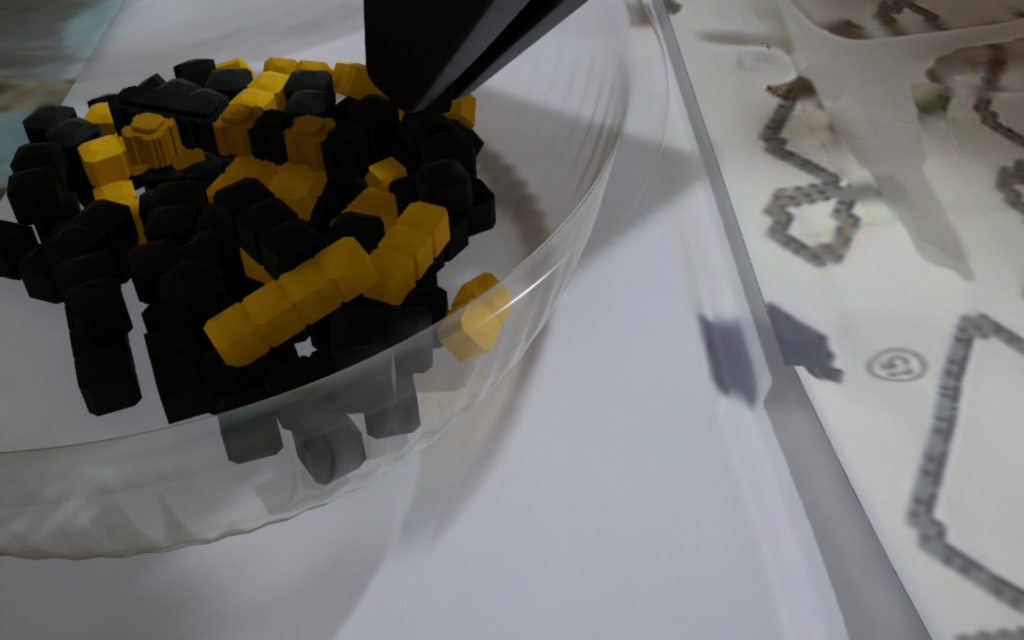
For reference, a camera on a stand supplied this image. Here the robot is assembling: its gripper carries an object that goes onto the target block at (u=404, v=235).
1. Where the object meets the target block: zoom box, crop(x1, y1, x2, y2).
crop(300, 60, 570, 330)
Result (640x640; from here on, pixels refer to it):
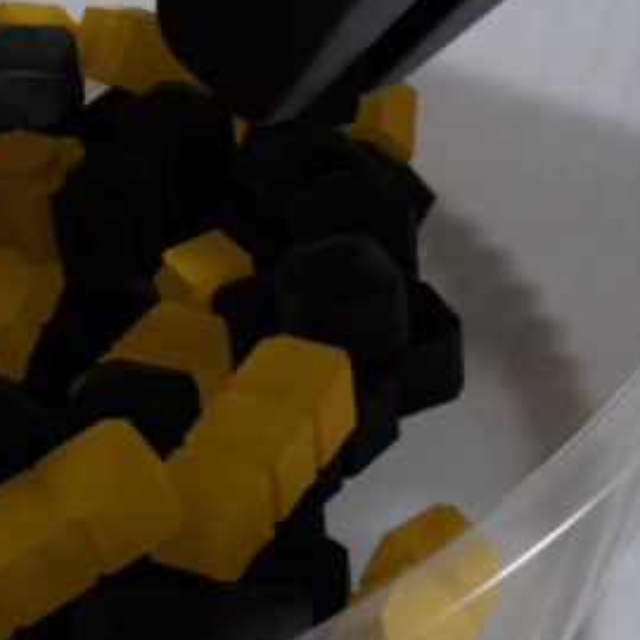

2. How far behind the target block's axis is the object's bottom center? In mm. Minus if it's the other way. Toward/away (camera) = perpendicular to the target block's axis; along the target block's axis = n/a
+9.7

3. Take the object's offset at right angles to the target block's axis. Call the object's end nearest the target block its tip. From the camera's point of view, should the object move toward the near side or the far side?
Toward the near side.

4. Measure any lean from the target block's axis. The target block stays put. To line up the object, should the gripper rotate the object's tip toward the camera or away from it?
Rotate the tip 10° away from the camera.

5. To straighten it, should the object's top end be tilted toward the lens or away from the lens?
Toward the lens, 10 degrees.

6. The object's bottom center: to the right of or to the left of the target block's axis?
Right

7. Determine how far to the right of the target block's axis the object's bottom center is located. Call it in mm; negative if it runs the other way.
+5.1
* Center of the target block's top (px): [246, 415]
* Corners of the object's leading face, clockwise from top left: [199, 95], [292, 77], [370, 119], [277, 139]
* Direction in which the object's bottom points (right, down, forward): [-0.14, 0.85, 0.51]
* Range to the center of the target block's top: 20.3 cm
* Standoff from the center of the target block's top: 19.0 mm
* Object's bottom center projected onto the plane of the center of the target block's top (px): [307, 327]
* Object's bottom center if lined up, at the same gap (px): [219, 192]
